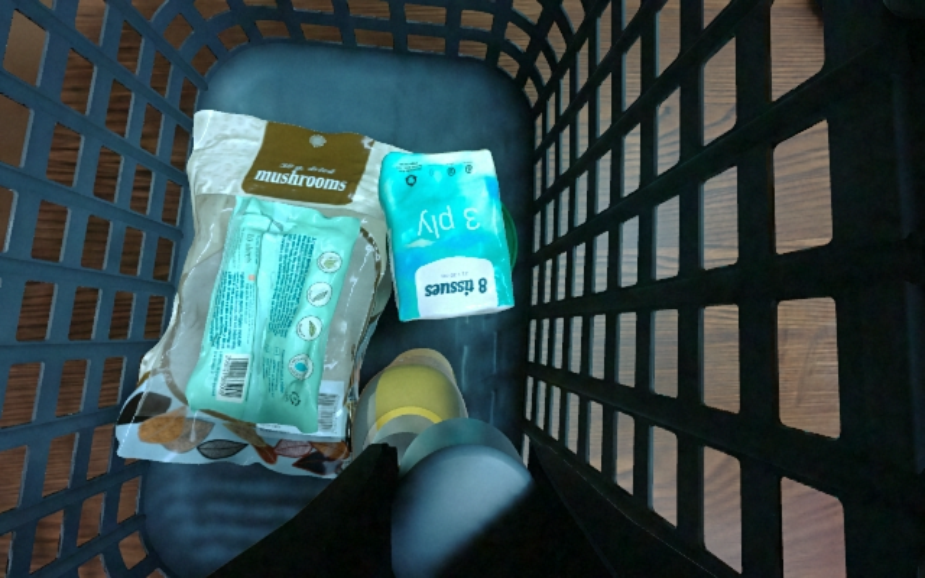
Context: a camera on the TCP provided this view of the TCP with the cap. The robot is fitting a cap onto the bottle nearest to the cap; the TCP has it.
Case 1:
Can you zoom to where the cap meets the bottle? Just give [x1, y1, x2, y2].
[330, 278, 630, 578]
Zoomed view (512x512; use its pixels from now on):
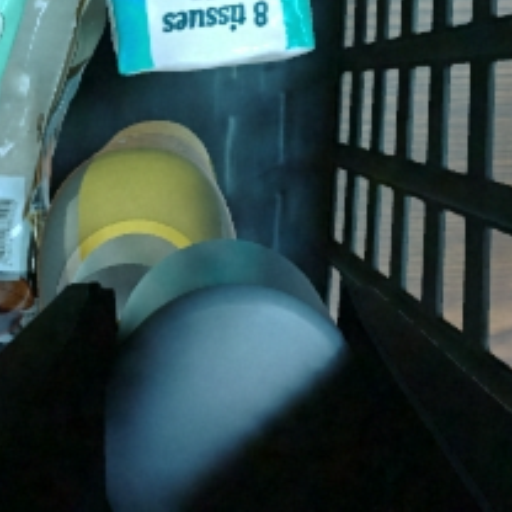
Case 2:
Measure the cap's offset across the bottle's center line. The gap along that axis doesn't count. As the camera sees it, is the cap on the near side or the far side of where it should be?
the near side
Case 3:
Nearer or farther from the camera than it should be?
nearer
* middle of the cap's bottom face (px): x=224, y=351
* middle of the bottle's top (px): x=126, y=343
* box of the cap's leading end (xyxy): [114, 238, 332, 468]
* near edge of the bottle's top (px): x=130, y=263
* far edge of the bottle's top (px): x=121, y=424
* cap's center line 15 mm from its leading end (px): x=230, y=393
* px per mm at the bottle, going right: 5.9
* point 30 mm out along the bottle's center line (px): x=107, y=426
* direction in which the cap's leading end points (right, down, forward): [-0.05, 0.12, 0.99]
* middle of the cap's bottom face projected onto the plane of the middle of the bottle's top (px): x=218, y=311
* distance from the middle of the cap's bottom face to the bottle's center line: 16.6 mm
